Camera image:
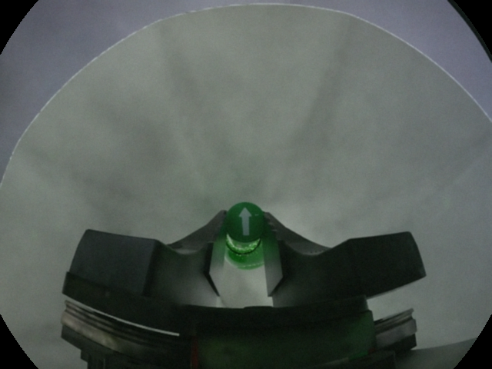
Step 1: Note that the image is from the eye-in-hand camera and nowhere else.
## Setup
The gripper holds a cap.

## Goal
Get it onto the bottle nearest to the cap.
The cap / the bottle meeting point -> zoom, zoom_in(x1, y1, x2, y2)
zoom_in(190, 180, 290, 280)
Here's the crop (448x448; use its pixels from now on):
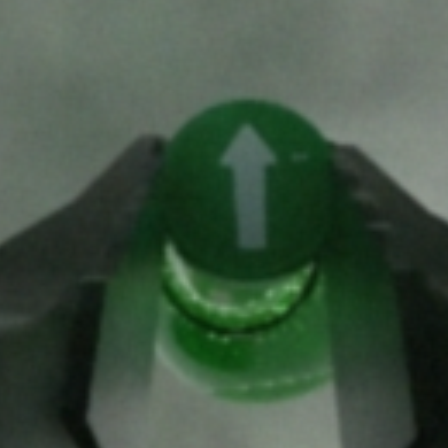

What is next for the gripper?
Swing the cap's top 6° to the left, pivoting on its lower end. Move the cap 3.0 mm to the left and 6.8 mm toward the bottom of the picture. Then guide it straight on.
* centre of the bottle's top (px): [231, 243]
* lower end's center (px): [247, 201]
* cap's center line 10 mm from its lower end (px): [249, 190]
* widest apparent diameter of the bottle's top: 145 px
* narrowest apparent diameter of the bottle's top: 140 px
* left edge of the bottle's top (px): [158, 243]
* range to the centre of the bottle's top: 14.7 cm
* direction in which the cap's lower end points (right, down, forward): [-0.03, 0.38, 0.92]
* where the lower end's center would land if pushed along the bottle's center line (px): [248, 204]
